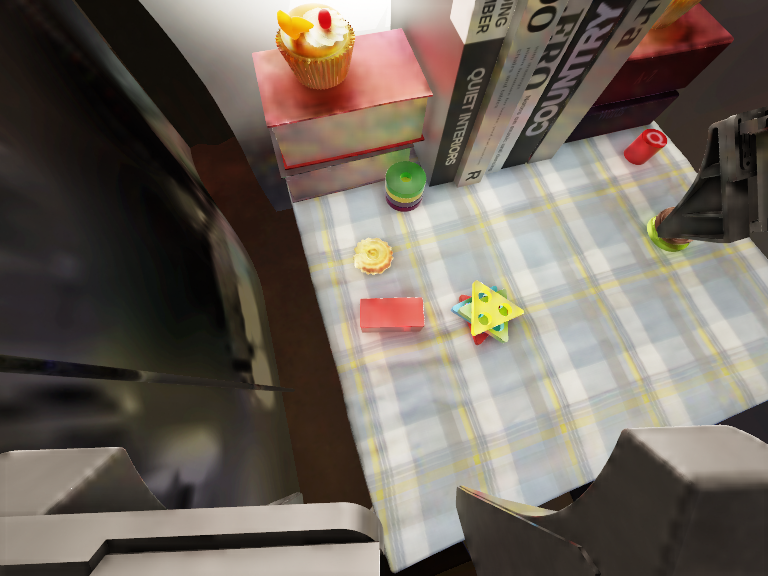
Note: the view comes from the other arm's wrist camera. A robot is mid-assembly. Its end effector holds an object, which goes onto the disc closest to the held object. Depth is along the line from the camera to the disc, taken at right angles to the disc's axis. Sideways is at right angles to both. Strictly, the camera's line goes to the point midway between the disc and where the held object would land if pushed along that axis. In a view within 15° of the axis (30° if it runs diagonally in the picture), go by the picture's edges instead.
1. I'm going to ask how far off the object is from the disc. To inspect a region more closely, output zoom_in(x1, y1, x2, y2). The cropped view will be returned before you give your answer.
zoom_in(610, 180, 710, 280)
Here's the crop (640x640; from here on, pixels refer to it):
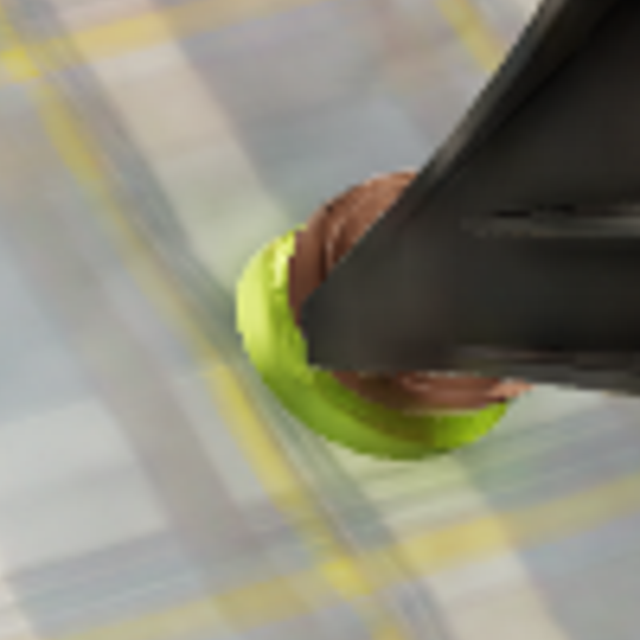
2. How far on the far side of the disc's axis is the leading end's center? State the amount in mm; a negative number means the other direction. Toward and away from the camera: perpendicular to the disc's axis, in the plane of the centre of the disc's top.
1.9
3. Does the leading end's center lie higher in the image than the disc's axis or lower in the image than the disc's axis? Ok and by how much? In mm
2.4 mm higher
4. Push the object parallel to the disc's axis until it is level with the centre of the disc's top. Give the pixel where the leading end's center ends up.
(387, 312)
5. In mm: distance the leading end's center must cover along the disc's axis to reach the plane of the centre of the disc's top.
4.5 mm
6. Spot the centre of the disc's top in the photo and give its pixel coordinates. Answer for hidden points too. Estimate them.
(390, 327)
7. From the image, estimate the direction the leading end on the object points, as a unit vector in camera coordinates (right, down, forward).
[-0.04, 0.19, 0.98]
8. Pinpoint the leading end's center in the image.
(412, 299)
